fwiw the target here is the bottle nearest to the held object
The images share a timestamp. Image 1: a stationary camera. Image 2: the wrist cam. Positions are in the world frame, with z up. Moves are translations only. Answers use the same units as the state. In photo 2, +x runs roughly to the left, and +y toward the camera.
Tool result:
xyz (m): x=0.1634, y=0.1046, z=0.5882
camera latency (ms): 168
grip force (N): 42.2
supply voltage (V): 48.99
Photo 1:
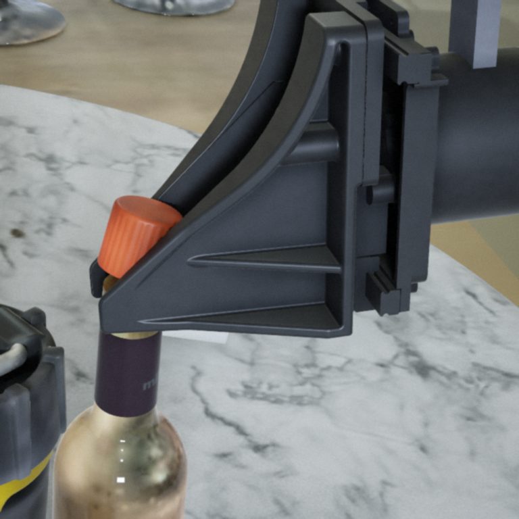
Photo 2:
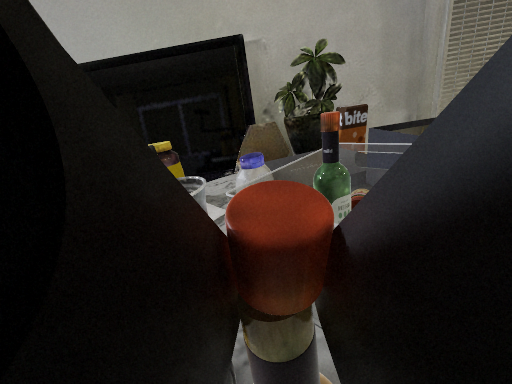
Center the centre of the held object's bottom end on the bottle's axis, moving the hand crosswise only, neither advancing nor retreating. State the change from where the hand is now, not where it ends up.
x=0.0022, y=0.0006, z=0.0000
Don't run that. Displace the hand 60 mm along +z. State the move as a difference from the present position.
x=0.0000, y=0.0000, z=0.0600
